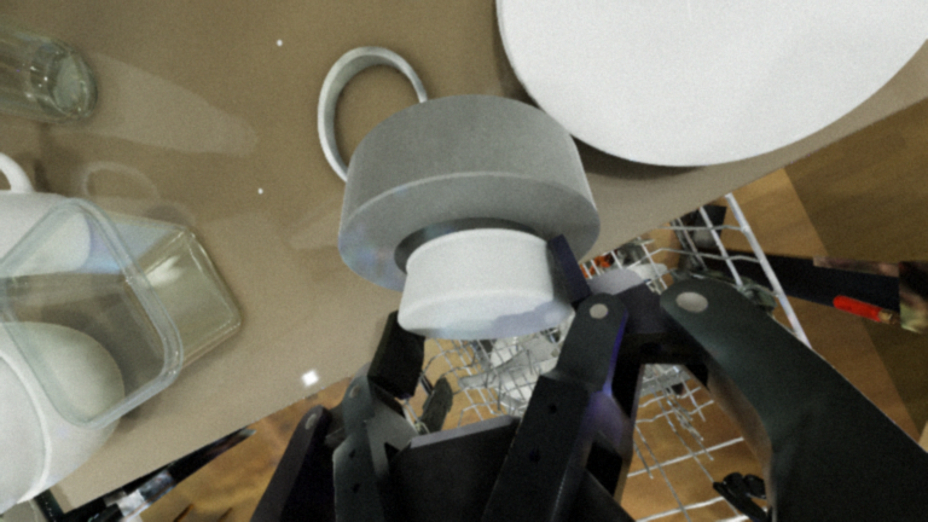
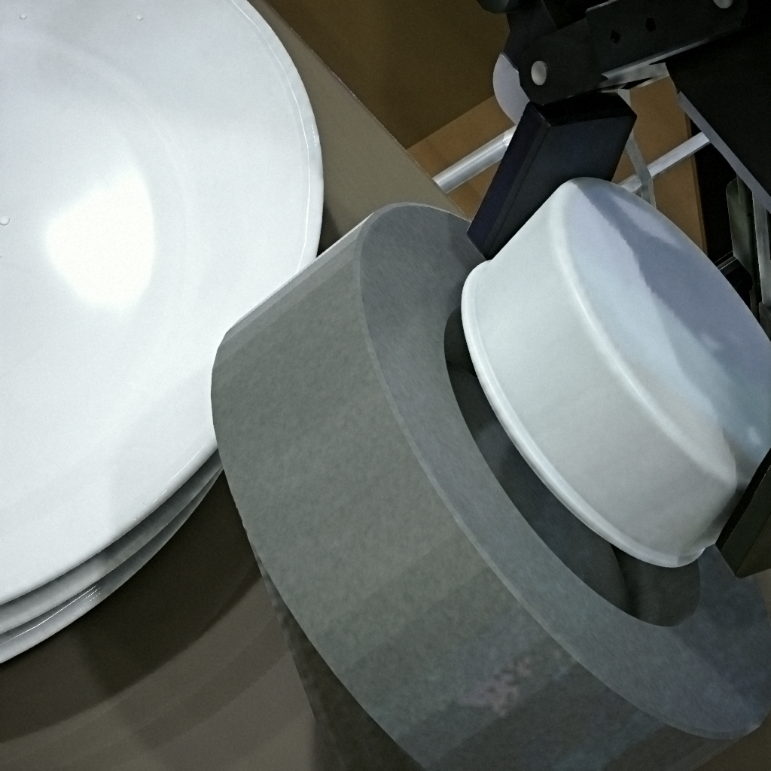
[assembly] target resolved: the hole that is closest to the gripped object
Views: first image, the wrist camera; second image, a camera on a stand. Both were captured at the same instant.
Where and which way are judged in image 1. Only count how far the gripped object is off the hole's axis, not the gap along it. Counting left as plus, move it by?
5 mm
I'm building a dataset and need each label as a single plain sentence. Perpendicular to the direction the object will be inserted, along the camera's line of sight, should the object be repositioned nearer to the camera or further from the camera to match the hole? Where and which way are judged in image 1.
It should be repositioned further from the camera.
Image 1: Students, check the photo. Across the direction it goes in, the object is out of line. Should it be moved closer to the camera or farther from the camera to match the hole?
Farther
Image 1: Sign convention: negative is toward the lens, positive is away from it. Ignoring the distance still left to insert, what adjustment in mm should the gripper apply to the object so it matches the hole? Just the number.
4
